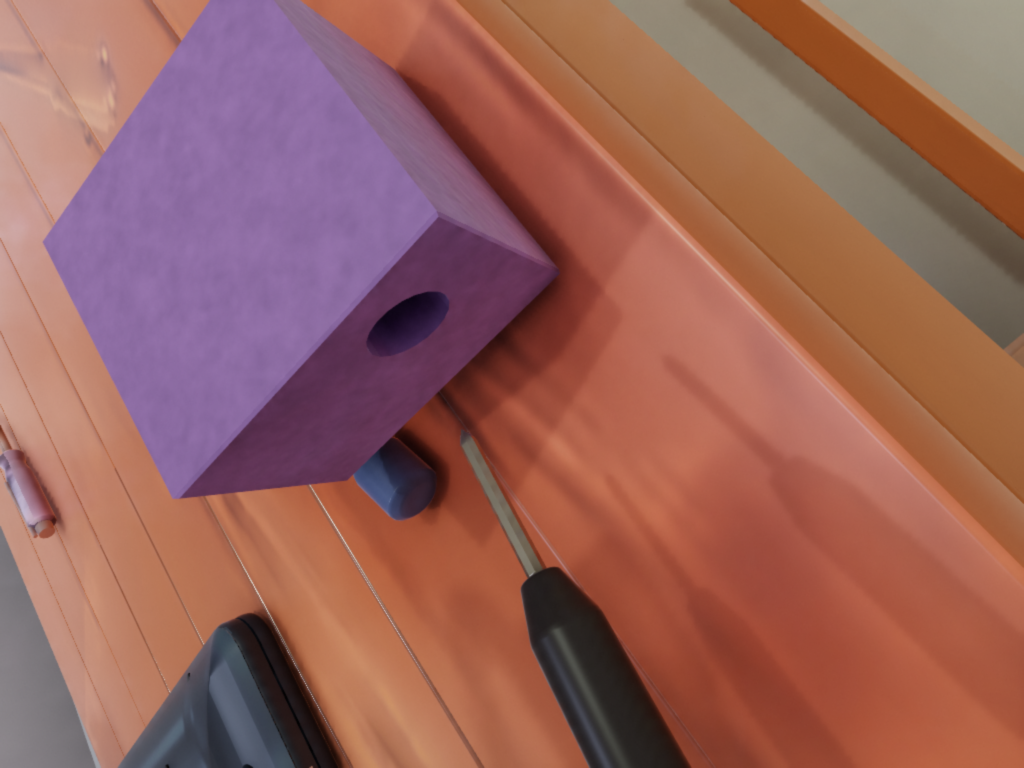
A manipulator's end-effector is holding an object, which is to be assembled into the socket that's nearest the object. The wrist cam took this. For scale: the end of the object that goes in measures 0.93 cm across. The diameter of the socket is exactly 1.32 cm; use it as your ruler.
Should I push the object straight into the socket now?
No. Tilt the object's tail end 6 deg right and 9 deg away from the camera, pivoting on its leading end. Move the object 2 mm right and 2 mm towards the camera. Then guide it straight in.
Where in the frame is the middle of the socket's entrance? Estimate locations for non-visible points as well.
(408, 325)
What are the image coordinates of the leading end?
(460, 428)
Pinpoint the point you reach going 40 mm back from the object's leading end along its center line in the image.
(616, 722)
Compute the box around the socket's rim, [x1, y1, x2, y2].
[366, 291, 449, 356]
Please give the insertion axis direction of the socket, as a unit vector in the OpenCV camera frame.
[-0.56, -0.76, 0.32]
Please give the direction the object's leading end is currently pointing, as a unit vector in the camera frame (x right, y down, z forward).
[-0.45, -0.76, 0.48]
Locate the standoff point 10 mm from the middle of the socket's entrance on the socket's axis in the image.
(447, 380)
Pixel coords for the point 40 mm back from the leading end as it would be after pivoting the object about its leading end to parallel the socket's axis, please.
(648, 699)
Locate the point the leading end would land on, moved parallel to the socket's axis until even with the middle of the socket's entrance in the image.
(399, 339)
